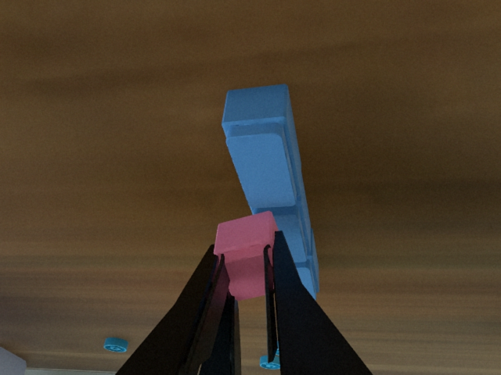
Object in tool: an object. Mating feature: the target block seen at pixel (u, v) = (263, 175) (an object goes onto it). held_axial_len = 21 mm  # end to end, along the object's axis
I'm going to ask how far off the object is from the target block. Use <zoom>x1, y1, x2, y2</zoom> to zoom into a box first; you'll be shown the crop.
<zoom>120, 85, 410, 375</zoom>
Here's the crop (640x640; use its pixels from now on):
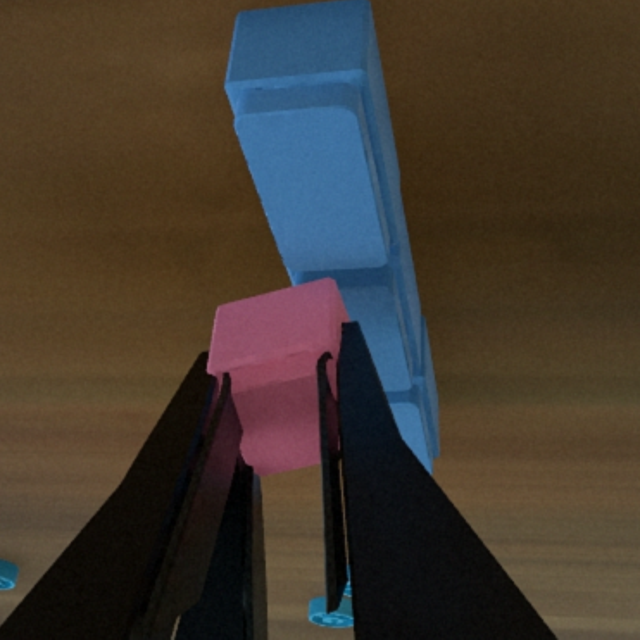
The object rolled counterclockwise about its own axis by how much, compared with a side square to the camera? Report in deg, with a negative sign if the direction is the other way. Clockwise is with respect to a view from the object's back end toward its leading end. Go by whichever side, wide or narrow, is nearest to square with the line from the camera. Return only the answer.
20
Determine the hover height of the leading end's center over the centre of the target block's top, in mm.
9.5
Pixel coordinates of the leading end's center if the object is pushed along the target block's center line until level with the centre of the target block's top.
(297, 289)
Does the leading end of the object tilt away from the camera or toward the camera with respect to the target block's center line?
Away
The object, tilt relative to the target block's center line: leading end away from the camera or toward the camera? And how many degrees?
21 degrees away
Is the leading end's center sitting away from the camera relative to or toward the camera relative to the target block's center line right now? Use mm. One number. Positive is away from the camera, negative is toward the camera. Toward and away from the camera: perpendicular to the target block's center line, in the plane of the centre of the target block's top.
24.9
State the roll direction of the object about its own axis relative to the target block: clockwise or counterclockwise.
Counterclockwise
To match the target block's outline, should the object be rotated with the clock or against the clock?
with
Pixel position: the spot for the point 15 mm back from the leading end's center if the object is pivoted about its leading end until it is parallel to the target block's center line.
(285, 422)
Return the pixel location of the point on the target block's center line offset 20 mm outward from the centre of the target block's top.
(308, 313)
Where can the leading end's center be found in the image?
(293, 338)
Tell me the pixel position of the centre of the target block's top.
(317, 199)
